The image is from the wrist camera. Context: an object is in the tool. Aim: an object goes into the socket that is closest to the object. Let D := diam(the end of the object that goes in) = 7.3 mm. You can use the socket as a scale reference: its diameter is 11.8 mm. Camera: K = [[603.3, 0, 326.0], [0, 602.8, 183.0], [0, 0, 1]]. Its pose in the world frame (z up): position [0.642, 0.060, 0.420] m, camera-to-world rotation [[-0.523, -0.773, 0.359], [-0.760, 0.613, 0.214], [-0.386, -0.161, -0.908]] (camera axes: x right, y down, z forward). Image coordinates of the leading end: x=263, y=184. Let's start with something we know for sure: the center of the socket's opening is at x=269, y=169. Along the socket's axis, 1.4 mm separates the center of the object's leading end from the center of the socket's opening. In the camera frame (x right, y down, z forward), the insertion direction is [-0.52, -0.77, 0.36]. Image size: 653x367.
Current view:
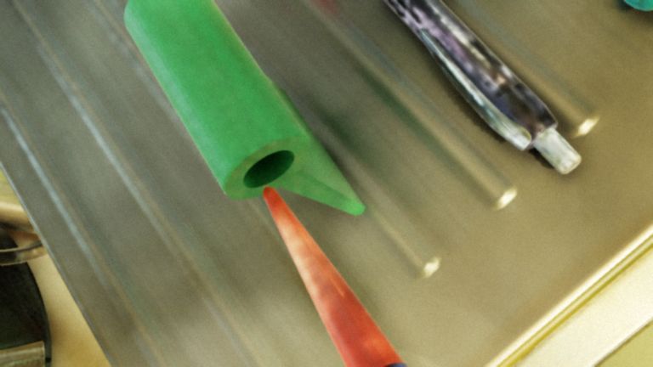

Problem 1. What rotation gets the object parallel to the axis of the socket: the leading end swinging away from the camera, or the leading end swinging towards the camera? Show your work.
If it were straight, the object would be seen about 66° from end-on
It's seen about 44° from end-on
Its tail end leans 66 - 44 = 22° towards the camera, so its leading end points away from the camera
Answer: Towards

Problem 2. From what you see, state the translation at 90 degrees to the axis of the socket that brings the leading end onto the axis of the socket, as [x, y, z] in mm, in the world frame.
[0.0, -3.0, 0.9]

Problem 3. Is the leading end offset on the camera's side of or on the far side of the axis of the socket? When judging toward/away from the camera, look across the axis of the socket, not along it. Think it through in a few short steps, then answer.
Leading end at x=263, y=184, socket at x=269, y=169
Gap along the axis ≈ 1.4 mm
Pushed straight in, it lands at x=260, y=179
Its miss has a component of 3.6 px away from the camera
Scale that way ≈ 2.08 px/mm
Offset = 3.6 / 2.08 = 1.7 mm
Answer: Far side

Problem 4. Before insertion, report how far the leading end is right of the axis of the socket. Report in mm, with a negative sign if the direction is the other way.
-2.6

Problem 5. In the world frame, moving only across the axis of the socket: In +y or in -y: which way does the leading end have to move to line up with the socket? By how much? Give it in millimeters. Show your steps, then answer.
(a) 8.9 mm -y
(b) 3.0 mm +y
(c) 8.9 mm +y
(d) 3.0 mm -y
Move right ≈ 2.6 mm, along [0.00, -0.95, -0.31]
Move away from the camera ≈ -1.7 mm, along [0.00, 0.31, -0.95]
y: 2.6 × -0.95 + -1.7 × 0.31 = -3.0 mm
Answer: d

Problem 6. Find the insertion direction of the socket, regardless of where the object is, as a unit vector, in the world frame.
[1.00, 0.00, 0.00]

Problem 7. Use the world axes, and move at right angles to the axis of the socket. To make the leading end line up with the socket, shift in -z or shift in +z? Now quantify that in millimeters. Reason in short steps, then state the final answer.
Move right ≈ 2.6 mm, along [0.00, -0.95, -0.31]
Move away from the camera ≈ -1.7 mm, along [0.00, 0.31, -0.95]
z: 2.6 × -0.31 + -1.7 × -0.95 = 0.8 mm
Answer: 0.8 mm +z

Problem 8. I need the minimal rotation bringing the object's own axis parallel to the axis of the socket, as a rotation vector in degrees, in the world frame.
[0, -21, -7]

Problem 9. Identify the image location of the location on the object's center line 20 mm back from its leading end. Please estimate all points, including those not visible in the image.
x=304, y=249

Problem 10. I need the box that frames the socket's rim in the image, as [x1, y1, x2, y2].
[243, 150, 294, 187]

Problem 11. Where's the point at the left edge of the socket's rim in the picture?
x=244, y=185

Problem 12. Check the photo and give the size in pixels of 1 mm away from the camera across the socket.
2.1

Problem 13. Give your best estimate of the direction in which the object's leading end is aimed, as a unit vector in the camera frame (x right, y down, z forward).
[-0.44, -0.59, 0.68]

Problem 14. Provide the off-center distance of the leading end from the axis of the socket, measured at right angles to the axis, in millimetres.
3.1
